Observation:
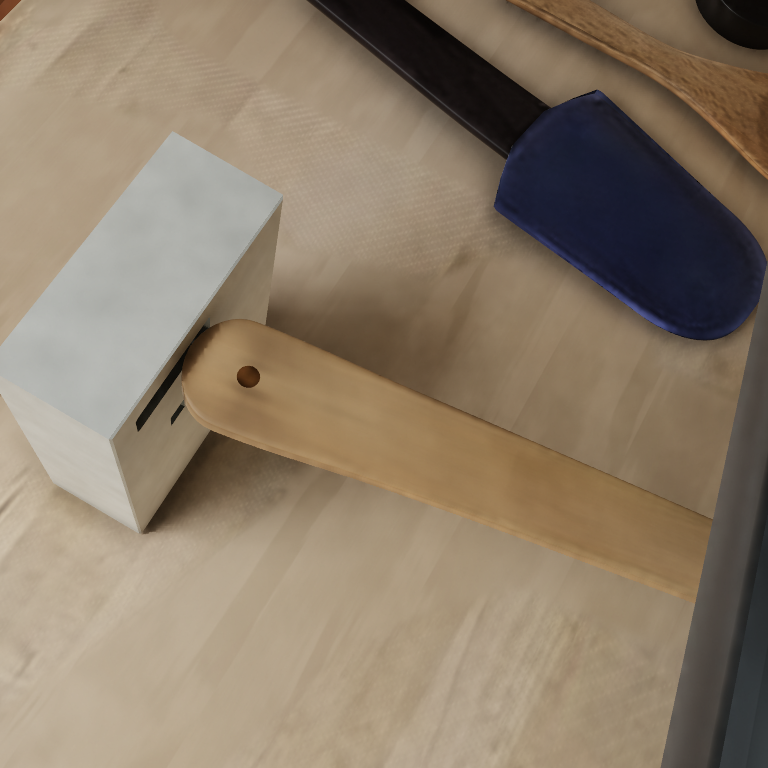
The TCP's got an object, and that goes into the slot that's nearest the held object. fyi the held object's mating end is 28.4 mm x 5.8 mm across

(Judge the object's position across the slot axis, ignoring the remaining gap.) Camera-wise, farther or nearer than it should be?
Nearer

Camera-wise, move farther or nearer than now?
Farther

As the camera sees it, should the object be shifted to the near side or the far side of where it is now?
the far side

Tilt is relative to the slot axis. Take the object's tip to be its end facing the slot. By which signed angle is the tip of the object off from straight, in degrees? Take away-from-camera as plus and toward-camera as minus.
-5°

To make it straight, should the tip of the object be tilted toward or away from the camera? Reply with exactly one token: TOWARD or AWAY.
AWAY

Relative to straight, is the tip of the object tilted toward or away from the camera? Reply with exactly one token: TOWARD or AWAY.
TOWARD

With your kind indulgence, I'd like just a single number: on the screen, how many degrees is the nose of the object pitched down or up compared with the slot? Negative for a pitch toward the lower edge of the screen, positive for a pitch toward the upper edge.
-9°

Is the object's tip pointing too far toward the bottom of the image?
Yes

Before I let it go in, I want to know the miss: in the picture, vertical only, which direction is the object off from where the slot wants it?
Up

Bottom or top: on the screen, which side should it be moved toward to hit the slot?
bottom

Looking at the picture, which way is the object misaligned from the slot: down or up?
Up
